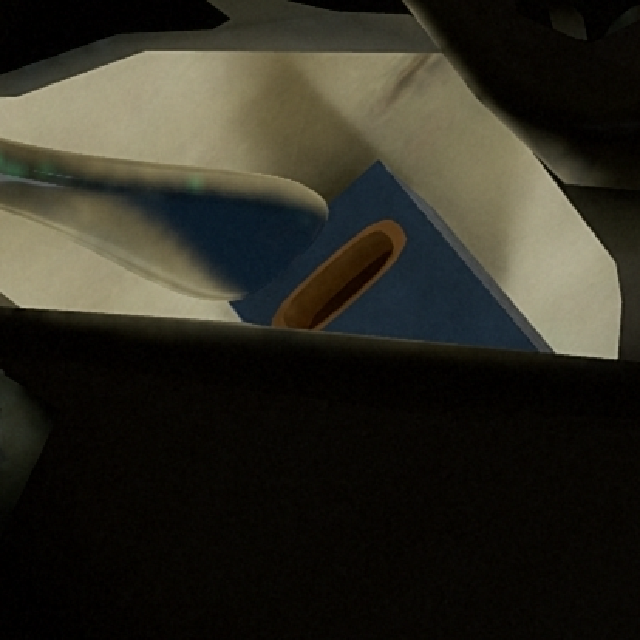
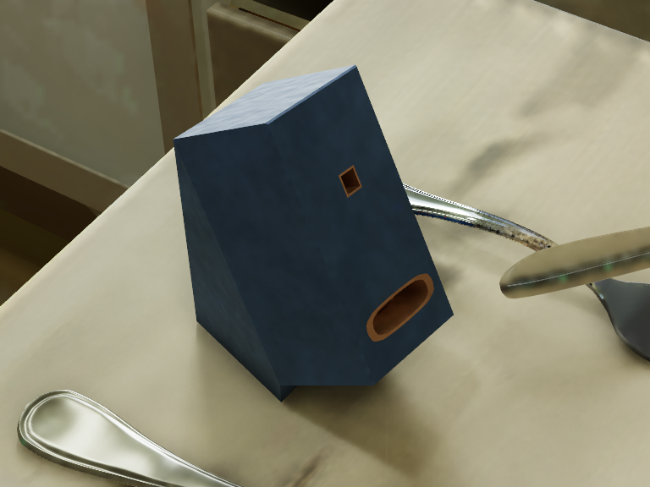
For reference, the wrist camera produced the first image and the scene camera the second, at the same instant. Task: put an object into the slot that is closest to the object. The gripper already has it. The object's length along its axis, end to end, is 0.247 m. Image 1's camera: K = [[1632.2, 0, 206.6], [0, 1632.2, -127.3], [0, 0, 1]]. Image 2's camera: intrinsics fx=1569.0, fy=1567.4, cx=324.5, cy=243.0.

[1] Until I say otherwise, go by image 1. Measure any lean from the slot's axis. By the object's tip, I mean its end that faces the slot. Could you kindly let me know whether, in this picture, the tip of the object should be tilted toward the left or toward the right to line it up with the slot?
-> The tip should be tilted toward the left.
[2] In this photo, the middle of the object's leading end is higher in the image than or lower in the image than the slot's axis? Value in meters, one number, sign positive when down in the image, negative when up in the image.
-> 0.0050
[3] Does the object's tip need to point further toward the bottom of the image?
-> Yes
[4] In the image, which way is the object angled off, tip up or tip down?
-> Tip up
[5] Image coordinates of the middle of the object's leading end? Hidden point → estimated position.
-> (291, 251)
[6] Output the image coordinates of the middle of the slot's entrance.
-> (338, 282)
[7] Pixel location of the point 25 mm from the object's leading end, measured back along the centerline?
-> (227, 235)
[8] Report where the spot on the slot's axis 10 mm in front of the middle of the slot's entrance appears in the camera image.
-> (319, 270)
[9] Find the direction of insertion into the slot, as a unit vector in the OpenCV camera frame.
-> [0.40, 0.42, 0.81]
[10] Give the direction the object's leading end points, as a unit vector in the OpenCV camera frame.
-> [0.42, 0.29, 0.86]
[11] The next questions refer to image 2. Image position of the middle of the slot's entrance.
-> (400, 306)
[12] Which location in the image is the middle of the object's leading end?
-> (507, 278)
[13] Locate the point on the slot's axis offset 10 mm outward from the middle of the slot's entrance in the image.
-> (427, 305)
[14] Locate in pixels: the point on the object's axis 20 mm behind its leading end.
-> (572, 264)
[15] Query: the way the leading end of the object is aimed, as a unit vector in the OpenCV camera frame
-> [-0.73, 0.20, 0.66]
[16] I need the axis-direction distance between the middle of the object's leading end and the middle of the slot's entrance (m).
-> 0.0428
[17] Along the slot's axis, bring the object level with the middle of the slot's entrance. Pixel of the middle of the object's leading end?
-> (385, 286)
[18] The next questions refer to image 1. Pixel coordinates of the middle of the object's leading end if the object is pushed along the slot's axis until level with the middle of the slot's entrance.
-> (374, 306)
